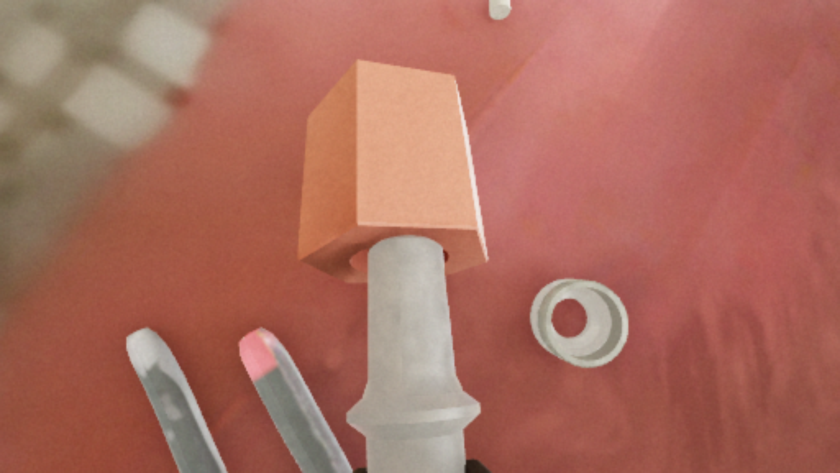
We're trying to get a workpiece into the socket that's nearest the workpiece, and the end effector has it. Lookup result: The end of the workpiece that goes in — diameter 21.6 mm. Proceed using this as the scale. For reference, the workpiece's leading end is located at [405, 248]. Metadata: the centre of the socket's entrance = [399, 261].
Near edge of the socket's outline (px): [398, 243]
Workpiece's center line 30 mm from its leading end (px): [413, 400]
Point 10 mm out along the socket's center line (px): [402, 301]
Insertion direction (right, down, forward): [-0.07, -0.92, 0.38]
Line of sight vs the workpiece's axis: 68 degrees
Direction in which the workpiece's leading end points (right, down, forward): [-0.07, -0.91, 0.41]
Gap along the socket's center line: 0.07 cm
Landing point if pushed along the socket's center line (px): [405, 245]

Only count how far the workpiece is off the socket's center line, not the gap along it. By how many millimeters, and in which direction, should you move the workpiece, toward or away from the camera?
10.6 mm away from the camera

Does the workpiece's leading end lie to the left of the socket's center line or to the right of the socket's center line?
Right

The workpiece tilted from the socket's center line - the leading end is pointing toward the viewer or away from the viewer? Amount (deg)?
Away, 2 degrees

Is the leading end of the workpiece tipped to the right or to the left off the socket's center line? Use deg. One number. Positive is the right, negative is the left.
0
